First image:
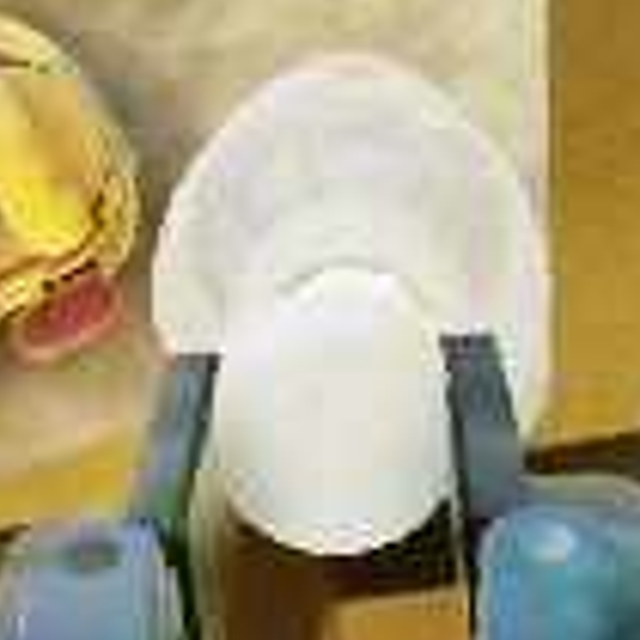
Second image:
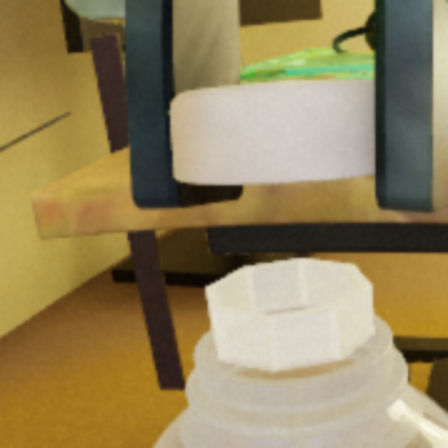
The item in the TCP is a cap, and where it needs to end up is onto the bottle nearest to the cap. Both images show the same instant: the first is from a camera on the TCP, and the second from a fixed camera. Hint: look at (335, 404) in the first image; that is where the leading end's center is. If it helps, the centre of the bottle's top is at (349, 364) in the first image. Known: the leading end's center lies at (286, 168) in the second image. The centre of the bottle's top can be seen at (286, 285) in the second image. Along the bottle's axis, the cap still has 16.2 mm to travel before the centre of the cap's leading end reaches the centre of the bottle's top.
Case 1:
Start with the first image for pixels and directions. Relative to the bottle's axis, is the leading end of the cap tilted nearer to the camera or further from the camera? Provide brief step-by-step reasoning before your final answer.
If it were straight, the cap would be seen about 18° from end-on
It's seen about 23° from end-on
Its rear end leans 23 - 18 = 5° further from the camera, so its leading end points nearer to the camera
So: nearer
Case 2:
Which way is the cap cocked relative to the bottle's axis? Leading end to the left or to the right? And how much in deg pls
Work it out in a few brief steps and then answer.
Leading end at (335, 404)
10 mm back along its center line: (334, 441)
If it were straight, that would be at (334, 433)
The difference has a component of 0.3 px to the left
At about 9.22 px/mm, that's 0.3 / 9.22 = 0.0 mm
Its rear end leans asin(0.0 / 10) = 0° that way
So: 0 deg
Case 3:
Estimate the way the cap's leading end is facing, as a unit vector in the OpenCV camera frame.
[0.05, -0.23, 0.97]
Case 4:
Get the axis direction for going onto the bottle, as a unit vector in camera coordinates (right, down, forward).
[0.05, -0.14, 0.99]
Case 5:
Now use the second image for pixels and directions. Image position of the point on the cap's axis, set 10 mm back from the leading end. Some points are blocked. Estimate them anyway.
(281, 91)
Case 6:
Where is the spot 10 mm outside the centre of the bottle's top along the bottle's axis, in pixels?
(278, 214)
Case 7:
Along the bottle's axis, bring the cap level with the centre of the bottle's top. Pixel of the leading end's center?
(299, 285)
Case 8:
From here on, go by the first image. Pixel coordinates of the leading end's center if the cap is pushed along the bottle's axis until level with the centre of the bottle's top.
(336, 365)
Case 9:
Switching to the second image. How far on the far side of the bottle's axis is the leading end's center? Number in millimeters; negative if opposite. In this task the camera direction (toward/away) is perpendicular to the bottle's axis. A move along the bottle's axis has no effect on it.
-0.6
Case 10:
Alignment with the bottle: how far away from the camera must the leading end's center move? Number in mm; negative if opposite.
+0.6
